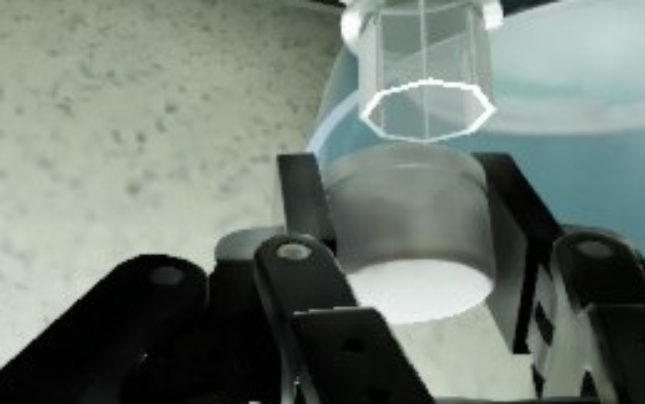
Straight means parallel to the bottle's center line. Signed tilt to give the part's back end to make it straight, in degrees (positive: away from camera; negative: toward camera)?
+3°
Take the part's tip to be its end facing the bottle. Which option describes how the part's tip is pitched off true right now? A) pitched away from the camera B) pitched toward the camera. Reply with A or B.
A
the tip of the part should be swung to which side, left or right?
right
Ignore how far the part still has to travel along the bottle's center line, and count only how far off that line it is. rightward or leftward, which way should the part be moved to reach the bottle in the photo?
rightward
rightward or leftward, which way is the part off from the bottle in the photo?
leftward
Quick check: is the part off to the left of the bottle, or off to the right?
It's off to the left.
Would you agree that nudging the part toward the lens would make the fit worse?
Yes
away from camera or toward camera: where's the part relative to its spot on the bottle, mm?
toward camera, 7 mm
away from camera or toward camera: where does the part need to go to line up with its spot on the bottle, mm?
away from camera, 7 mm
